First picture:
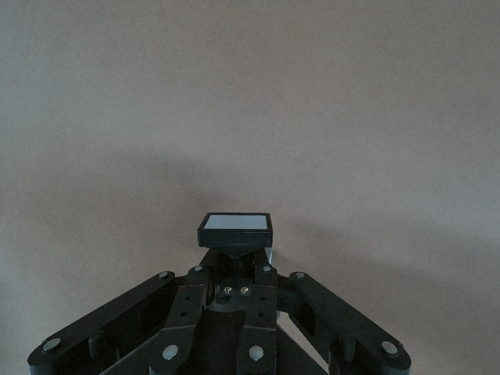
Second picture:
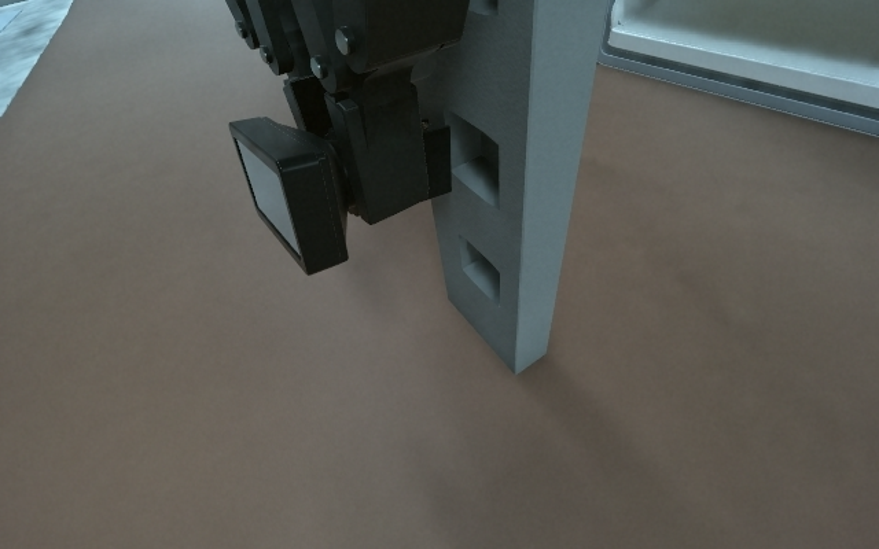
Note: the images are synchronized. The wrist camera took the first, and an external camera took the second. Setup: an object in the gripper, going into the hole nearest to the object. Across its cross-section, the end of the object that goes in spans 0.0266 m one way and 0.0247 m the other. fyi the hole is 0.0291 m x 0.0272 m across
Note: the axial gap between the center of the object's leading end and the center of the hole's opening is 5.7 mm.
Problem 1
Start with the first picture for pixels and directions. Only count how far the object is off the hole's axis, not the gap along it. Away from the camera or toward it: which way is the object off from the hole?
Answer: toward

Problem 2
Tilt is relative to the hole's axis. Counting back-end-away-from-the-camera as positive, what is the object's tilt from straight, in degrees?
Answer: -12 degrees

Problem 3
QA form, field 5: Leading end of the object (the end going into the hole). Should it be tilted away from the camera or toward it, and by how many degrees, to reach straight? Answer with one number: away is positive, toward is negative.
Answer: -12°

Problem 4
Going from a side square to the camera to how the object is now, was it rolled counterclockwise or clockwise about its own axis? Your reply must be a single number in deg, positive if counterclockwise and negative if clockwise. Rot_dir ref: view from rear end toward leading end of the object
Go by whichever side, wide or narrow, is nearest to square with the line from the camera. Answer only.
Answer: -6

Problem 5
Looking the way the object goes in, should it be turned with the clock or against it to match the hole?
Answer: With it

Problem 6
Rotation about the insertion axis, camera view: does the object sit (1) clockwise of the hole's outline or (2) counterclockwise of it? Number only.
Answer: 2

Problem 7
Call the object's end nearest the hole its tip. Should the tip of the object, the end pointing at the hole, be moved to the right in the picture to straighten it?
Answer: No

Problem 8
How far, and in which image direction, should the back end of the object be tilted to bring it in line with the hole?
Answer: 6° to the right

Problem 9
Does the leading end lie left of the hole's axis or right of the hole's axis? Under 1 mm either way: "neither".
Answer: Right

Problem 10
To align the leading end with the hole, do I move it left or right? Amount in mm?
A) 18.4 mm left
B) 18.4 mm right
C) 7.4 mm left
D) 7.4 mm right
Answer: A
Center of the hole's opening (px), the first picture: (215, 291)
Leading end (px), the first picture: (238, 287)
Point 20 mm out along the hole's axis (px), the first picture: (216, 267)
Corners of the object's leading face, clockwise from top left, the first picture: (223, 277), (254, 277), (254, 298), (219, 298)
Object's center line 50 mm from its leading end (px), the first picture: (236, 231)
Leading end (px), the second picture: (429, 150)
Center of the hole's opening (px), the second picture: (471, 159)
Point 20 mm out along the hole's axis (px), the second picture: (421, 185)
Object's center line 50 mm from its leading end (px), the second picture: (294, 187)
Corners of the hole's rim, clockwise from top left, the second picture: (442, 105), (498, 142), (499, 212), (450, 172)
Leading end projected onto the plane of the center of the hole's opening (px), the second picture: (442, 144)
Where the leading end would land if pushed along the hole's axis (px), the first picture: (237, 294)

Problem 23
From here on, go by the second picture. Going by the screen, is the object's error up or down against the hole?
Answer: The error is up on the screen.
